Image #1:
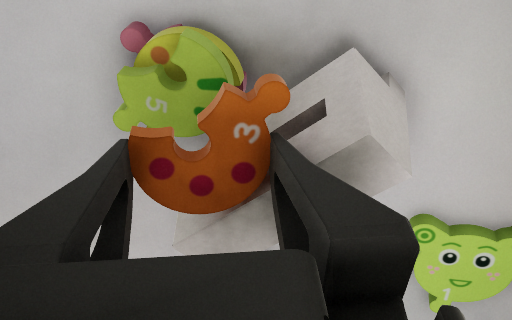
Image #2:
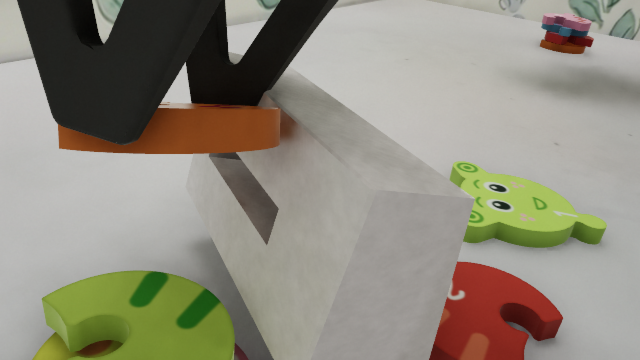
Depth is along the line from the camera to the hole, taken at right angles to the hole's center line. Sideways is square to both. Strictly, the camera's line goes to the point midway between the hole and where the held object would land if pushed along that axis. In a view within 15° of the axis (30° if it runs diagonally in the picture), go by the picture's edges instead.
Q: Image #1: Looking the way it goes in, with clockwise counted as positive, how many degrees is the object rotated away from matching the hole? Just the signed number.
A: -18

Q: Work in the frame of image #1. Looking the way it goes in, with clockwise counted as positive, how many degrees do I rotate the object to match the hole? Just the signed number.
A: +18

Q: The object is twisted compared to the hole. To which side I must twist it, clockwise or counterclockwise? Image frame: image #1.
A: Clockwise

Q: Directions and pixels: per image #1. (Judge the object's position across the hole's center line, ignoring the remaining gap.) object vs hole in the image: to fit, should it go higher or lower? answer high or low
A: high

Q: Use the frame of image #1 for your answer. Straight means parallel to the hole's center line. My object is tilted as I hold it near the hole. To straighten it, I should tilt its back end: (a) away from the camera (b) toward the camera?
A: b

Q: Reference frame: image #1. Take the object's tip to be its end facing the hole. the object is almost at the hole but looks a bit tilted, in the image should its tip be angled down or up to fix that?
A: its tip should be angled up.

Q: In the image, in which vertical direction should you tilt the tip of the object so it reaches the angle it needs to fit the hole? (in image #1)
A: Up

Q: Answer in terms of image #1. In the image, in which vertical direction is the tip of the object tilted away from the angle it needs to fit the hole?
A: Down
